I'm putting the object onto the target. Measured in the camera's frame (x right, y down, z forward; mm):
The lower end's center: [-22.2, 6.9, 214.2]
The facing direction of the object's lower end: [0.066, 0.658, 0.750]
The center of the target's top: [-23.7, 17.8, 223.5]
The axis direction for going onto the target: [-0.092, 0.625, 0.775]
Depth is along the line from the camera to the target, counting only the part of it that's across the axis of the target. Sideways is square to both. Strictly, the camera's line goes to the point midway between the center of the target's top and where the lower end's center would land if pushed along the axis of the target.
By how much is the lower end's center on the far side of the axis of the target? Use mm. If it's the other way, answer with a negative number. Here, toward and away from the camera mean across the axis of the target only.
+2.6
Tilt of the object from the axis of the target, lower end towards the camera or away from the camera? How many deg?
towards, 3°
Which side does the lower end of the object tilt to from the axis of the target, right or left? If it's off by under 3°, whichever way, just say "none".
right
